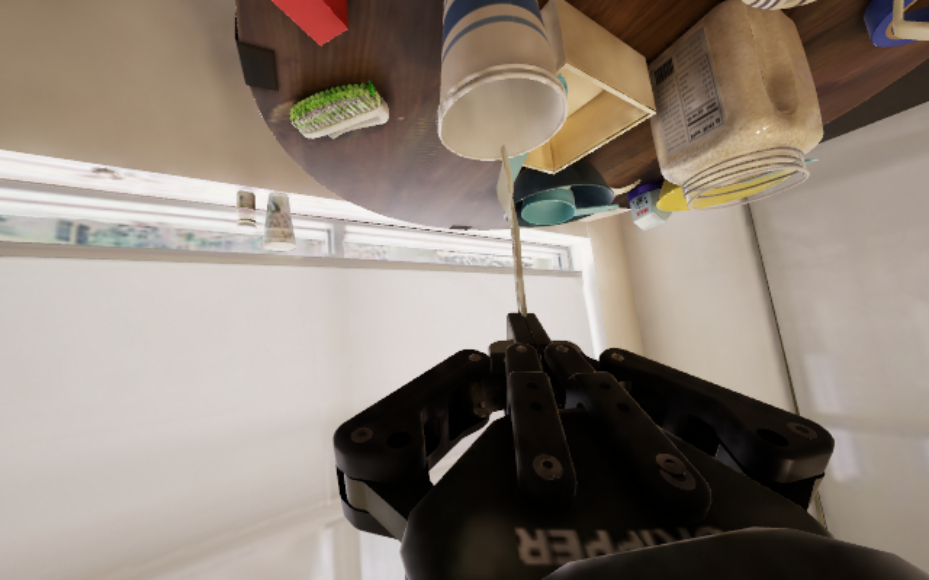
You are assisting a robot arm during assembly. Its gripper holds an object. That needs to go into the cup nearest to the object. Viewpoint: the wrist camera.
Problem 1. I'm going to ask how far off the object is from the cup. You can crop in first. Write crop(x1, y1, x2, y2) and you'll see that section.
crop(320, 20, 610, 310)
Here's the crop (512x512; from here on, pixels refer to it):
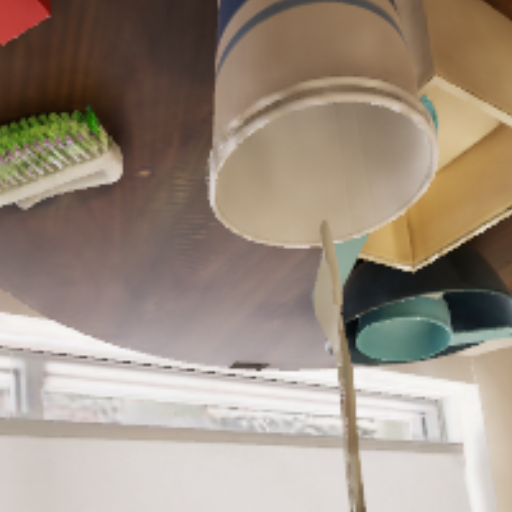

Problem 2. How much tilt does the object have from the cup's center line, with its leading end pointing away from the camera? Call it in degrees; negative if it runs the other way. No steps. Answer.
22

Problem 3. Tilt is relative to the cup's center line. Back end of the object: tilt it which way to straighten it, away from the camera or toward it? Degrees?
Away from the camera, 22°

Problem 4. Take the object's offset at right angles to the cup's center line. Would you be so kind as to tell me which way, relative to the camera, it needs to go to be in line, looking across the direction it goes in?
Toward the camera
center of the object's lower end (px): (326, 238)
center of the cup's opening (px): (320, 186)
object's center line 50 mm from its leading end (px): (338, 334)
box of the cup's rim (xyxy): [214, 102, 431, 244]
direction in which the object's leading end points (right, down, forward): [-0.02, -0.87, 0.49]
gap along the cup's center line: 19.5 mm
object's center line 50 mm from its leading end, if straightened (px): (341, 361)
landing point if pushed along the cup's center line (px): (321, 192)
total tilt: 22°
